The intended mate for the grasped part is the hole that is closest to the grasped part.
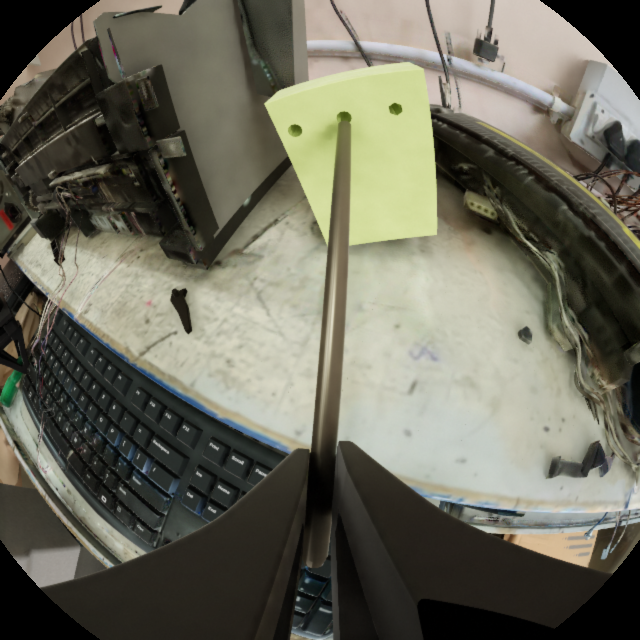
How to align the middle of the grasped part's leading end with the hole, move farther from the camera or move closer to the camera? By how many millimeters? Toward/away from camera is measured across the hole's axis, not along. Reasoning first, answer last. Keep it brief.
Leading end at [344, 126], hole at [344, 117]
Gap along the axis ≈ 5.4 mm
Pushed straight in, it lands at [344, 122]
Its miss has a component of 4.5 px farther from the camera
Scale that way ≈ 2.11 px/mm
Offset = 4.5 / 2.11 = 2.1 mm
Final answer: Closer, 2.1 mm
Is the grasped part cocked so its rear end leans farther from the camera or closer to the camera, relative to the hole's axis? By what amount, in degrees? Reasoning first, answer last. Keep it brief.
If it were straight, the grasped part would be seen about 18° from end-on
It's seen about 31° from end-on
Its rear end leans 31 - 18 = 13° farther from the camera, so its leading end points closer to the camera
Final answer: Farther, 13°
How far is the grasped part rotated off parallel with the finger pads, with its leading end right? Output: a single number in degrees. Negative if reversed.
1
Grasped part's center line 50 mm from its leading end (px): [340, 215]
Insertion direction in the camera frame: [0.08, -0.86, 0.50]
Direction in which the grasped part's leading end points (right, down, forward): [0.08, -0.95, 0.30]
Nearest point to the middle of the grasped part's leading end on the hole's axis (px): [344, 121]
